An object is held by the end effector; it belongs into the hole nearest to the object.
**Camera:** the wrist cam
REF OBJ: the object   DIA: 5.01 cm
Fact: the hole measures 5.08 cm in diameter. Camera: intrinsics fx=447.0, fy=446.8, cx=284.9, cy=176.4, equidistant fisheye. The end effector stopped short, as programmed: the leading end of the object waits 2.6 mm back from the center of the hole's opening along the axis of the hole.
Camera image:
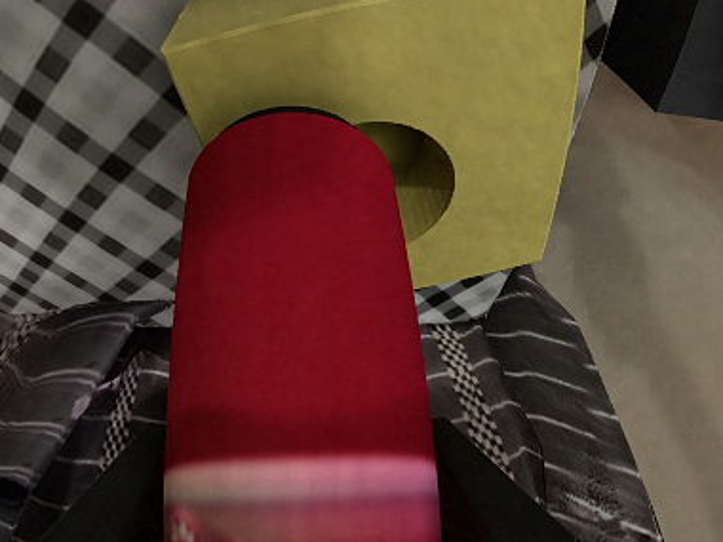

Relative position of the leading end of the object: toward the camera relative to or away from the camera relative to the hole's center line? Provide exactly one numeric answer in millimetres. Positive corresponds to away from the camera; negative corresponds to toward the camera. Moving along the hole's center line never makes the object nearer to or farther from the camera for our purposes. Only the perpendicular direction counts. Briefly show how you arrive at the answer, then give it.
Leading end at (290, 177), hole at (367, 198)
Gap along the axis ≈ 2.6 mm
Pushed straight in, it lands at (289, 171)
Its miss has a component of 36.7 px toward the camera
Scale that way ≈ 2.77 px/mm
Offset = 36.7 / 2.77 = 13.2 mm
=> -13.2
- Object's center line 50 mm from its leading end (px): (296, 360)
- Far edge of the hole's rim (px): (369, 255)
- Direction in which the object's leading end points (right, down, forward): [-0.02, -0.67, 0.75]
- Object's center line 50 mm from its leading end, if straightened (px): (294, 357)
